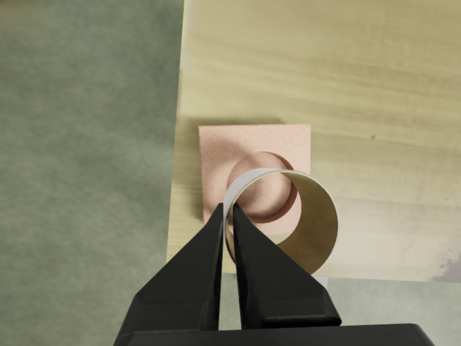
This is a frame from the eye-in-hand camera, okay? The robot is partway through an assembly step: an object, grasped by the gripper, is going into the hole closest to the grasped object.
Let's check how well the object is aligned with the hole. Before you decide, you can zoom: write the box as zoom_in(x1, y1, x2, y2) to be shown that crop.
zoom_in(170, 100, 340, 270)
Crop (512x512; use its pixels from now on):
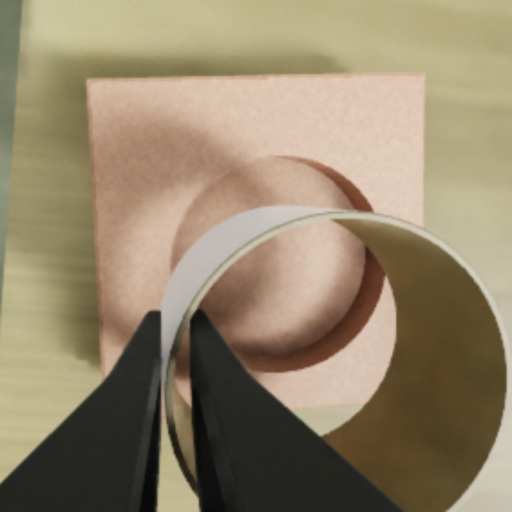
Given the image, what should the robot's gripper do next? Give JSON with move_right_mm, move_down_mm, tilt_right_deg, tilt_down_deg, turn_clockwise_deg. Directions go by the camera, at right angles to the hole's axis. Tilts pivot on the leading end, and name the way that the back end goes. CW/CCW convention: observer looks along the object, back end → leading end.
{"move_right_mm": 5.7, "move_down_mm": -16.1, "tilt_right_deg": 0, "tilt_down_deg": 2, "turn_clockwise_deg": 0}
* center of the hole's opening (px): [280, 266]
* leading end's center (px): [281, 329]
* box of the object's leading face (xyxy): [158, 205, 400, 449]
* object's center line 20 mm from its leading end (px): [302, 349]
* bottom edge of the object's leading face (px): [280, 449]
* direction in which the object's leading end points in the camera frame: [-0.08, -0.06, 1.00]
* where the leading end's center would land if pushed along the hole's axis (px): [264, 309]
